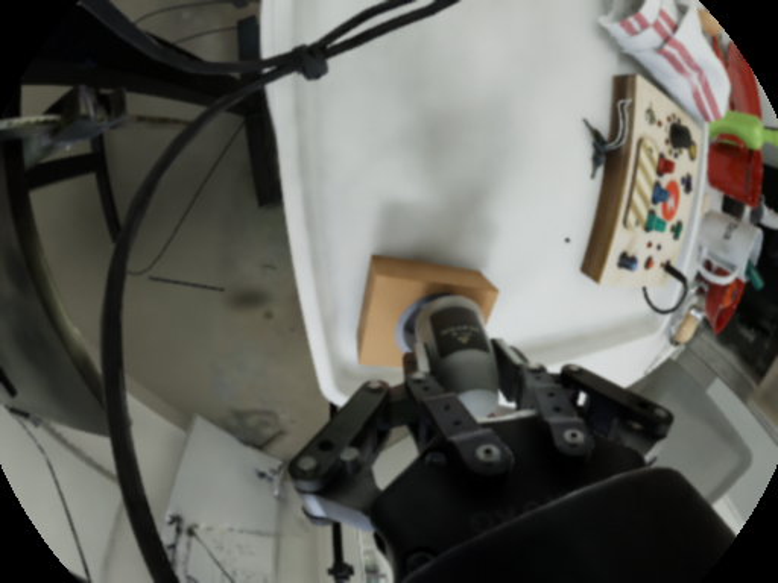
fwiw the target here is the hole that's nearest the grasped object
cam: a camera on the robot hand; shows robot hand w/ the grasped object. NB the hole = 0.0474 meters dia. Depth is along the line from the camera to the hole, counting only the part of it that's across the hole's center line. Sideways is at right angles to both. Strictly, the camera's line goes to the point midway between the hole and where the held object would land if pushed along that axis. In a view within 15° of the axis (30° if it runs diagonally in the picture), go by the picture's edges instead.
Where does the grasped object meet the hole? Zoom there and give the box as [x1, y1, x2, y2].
[340, 240, 560, 460]
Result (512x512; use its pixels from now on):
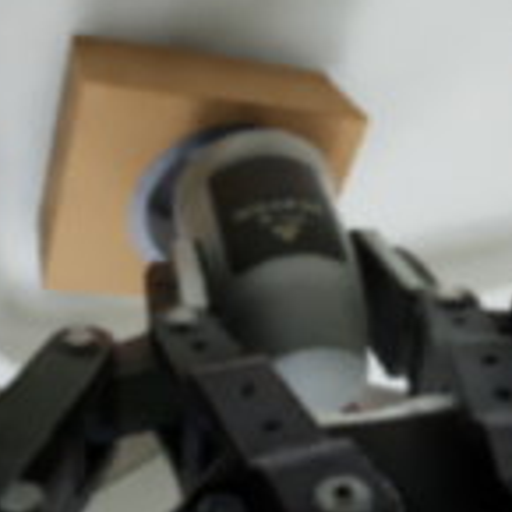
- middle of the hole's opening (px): (222, 209)
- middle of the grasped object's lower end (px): (252, 199)
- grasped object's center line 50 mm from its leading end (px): (287, 323)
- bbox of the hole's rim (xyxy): [145, 140, 295, 270]
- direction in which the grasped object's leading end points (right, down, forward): [0.00, -0.48, 0.88]
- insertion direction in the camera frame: [-0.14, -0.46, 0.88]
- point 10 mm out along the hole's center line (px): (231, 228)
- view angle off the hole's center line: 39 degrees
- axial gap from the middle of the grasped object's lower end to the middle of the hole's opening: 8 mm
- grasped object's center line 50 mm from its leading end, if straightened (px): (316, 317)
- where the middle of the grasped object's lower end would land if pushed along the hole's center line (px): (244, 183)
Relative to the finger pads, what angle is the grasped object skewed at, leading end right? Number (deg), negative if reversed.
0
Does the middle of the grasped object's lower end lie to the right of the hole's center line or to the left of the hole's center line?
right
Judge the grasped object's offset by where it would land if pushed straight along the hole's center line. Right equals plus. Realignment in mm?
-9 mm
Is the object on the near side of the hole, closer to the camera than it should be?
Yes
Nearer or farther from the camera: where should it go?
farther
